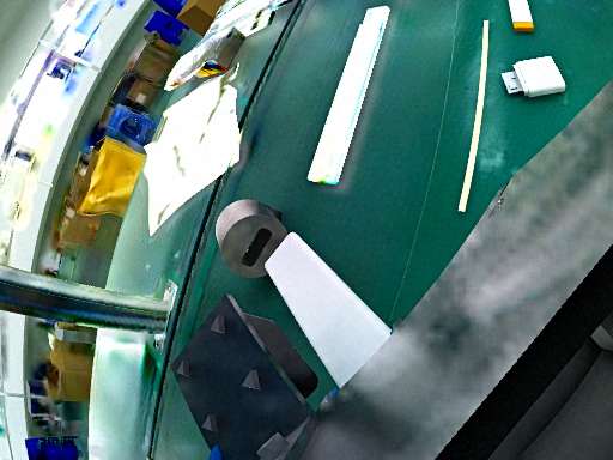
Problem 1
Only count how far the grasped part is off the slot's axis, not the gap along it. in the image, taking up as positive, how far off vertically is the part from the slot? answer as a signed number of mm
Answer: +13 mm

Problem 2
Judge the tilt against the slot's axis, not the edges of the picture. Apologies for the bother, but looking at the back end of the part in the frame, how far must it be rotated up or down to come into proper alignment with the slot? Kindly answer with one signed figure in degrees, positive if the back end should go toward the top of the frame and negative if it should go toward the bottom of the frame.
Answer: -2°

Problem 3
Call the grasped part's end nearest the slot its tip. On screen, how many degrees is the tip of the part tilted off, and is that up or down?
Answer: 2°, down

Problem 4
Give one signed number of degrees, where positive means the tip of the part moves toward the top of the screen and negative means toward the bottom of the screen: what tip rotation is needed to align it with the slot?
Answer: 2

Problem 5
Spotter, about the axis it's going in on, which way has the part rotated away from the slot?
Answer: Clockwise

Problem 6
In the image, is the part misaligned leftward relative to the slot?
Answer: No
